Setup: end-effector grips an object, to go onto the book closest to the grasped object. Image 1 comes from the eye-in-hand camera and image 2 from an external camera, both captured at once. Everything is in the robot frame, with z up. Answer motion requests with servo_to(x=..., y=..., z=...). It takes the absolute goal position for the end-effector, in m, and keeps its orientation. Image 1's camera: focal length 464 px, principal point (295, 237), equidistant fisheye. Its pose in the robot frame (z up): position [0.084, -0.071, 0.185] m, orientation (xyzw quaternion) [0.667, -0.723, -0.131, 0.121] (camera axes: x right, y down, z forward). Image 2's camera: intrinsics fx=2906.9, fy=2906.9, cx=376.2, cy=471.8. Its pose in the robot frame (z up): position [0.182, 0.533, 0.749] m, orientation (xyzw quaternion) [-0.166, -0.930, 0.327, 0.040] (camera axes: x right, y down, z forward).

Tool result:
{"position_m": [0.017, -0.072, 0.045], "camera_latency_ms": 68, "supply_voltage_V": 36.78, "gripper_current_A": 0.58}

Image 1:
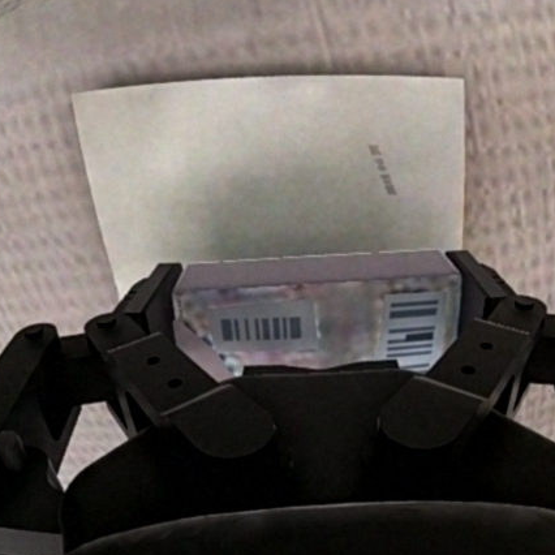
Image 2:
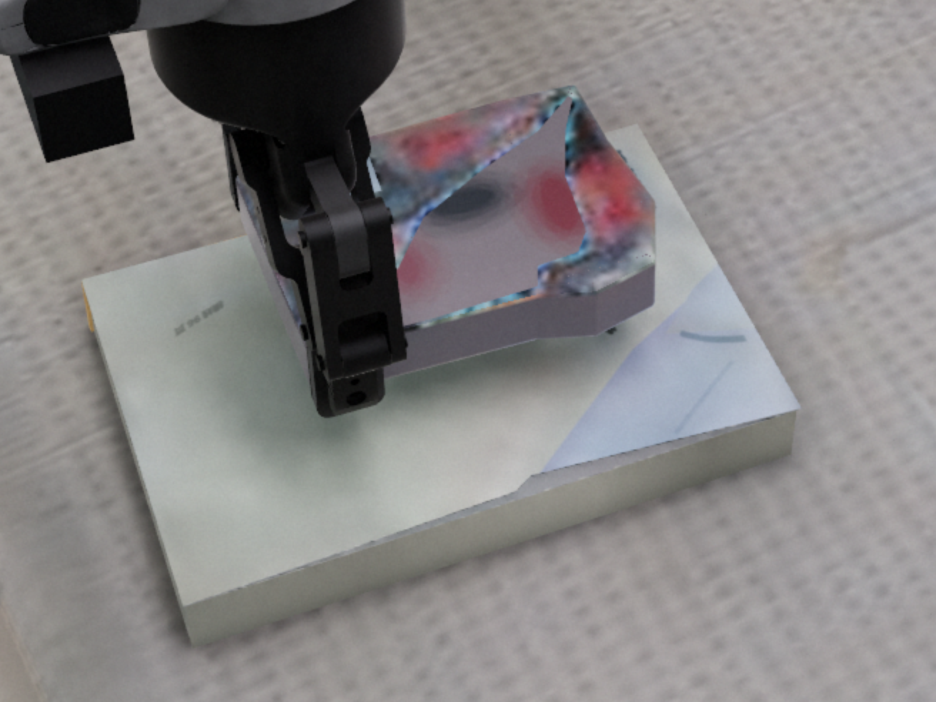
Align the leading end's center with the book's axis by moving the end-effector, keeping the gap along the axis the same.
servo_to(x=0.033, y=-0.064, z=0.045)
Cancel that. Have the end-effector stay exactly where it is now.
servo_to(x=0.017, y=-0.072, z=0.045)
